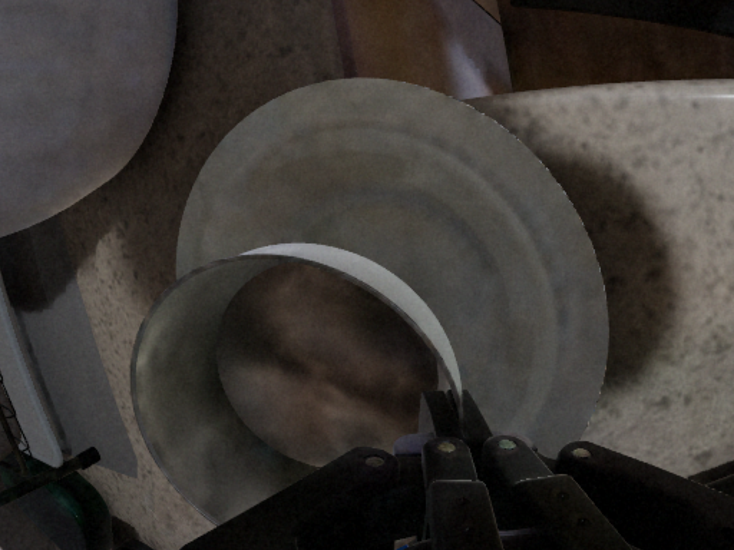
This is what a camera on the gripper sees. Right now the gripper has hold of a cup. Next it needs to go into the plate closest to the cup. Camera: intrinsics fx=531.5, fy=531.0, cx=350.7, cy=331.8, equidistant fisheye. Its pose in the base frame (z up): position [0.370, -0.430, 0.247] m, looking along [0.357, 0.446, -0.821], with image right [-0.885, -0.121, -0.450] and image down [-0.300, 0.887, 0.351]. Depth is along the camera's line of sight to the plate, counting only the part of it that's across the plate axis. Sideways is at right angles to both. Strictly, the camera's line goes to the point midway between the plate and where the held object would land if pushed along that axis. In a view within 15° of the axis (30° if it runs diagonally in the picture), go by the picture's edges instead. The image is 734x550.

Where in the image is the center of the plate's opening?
(354, 331)
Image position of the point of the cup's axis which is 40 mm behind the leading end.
(283, 429)
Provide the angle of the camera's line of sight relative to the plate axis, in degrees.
34 deg
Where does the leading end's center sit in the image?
(321, 373)
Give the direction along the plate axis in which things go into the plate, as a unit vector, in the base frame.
[0.00, 0.00, -1.00]
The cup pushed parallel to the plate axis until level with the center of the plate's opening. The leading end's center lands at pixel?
(386, 319)
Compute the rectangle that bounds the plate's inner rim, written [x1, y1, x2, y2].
[194, 109, 575, 505]
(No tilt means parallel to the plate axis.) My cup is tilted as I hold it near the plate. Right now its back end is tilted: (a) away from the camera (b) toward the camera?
b
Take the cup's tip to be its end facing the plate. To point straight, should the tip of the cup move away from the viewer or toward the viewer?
toward
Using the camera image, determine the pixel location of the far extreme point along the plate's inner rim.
(245, 420)
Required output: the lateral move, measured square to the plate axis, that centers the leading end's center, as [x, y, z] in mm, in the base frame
[14.7, 11.2, 0.0]
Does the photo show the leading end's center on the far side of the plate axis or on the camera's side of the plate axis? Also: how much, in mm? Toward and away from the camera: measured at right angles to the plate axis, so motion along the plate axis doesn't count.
camera's side, 18 mm
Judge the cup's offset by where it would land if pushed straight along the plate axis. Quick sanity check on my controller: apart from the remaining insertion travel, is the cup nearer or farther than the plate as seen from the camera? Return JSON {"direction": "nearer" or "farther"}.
{"direction": "nearer"}
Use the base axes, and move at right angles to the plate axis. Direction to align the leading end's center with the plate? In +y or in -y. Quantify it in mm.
+y, 11 mm
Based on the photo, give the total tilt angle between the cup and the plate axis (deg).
13 deg
